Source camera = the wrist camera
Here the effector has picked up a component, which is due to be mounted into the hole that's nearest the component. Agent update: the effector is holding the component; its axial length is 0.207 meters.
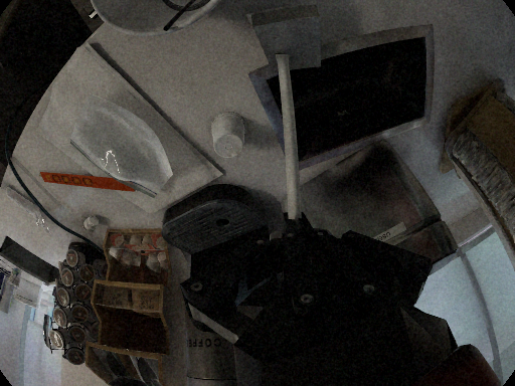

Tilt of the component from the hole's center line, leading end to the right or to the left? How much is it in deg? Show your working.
Leading end at (282, 54)
50 mm back along its center line: (287, 99)
If it were straight, that would be at (288, 101)
The difference has a component of 1.1 px to the left
At about 1.2 px/mm, that's 1.1 / 1.2 = 0.9 mm
Its back end leans asin(0.9 / 50) = 1° that way, so its leading end points to the right
=> right, 1°

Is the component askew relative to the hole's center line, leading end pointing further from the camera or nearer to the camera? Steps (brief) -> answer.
Leading end at (282, 54)
50 mm back along its center line: (287, 99)
If it were straight, that would be at (288, 101)
The difference has a component of 1.8 px nearer to the camera
At about 0.49 px/mm, that's 1.8 / 0.49 = 3.7 mm
Its back end leans asin(3.7 / 50) = 4° that way, so its leading end points further from the camera
=> further

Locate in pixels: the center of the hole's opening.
(280, 54)

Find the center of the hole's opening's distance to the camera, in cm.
21.5 cm

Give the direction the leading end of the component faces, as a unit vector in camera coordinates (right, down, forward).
[-0.04, -1.00, 0.08]

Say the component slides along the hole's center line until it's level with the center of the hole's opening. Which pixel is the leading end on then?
(281, 52)
